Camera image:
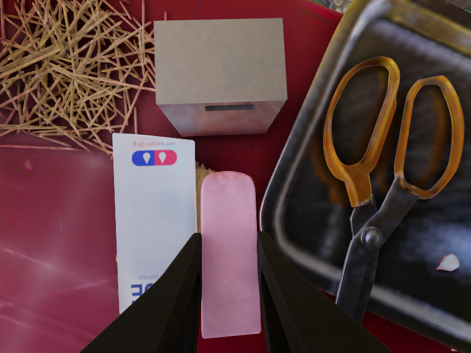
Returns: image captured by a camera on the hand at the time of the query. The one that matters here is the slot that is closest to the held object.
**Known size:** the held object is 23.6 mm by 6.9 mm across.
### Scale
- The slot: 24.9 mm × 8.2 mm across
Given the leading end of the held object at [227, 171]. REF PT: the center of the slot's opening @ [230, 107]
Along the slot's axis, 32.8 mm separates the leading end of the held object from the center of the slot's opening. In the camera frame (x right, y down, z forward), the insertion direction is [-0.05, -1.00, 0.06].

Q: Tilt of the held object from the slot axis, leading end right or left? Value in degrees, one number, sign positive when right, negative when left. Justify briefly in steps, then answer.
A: Leading end at [227, 171]
50 mm back along its center line: [230, 290]
If it were straight, that would be at [232, 286]
The difference has a component of 2.3 px left
At about 2.37 px/mm, that's 2.3 / 2.37 = 1.0 mm
Its back end leans asin(1.0 / 50) = 1° that way, so its leading end points right
Final answer: 1
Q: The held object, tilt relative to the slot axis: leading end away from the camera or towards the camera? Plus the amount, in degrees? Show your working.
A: If it were straight, the held object would be seen about 85° from end-on
It's seen about 79° from end-on
Its back end leans 85 - 79 = 6° towards the camera, so its leading end points away from the camera
Final answer: away, 6 deg
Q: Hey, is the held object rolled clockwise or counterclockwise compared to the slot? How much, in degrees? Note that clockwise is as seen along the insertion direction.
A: clockwise, 7 deg
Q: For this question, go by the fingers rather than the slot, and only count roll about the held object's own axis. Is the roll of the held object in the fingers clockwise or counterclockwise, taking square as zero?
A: clockwise
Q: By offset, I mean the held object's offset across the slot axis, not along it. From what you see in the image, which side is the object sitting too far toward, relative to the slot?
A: The left
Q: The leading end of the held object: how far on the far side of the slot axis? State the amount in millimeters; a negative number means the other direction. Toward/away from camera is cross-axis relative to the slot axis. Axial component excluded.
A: -11.4
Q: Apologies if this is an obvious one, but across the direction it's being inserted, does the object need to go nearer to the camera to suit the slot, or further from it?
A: further
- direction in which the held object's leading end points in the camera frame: [-0.03, -0.98, 0.18]
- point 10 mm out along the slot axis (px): [231, 127]
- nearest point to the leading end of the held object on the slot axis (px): [233, 173]
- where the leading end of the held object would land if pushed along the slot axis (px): [224, 99]
